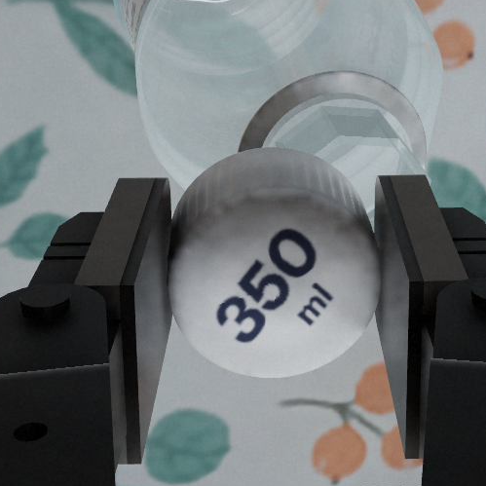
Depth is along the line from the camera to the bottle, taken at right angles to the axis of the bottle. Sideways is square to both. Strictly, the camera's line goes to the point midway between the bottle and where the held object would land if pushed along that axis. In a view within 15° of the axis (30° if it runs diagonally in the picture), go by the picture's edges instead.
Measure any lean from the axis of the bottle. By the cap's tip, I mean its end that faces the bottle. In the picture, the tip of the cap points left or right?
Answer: right

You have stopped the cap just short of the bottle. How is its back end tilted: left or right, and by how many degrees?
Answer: Left, 5°

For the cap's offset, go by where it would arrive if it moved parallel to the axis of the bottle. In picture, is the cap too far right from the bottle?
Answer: No

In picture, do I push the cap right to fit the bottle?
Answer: Yes

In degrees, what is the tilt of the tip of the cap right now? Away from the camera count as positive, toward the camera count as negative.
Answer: +6°

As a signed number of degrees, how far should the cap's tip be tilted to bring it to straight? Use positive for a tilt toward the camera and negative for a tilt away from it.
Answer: +6°

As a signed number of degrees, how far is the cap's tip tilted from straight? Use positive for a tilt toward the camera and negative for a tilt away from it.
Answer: -6°
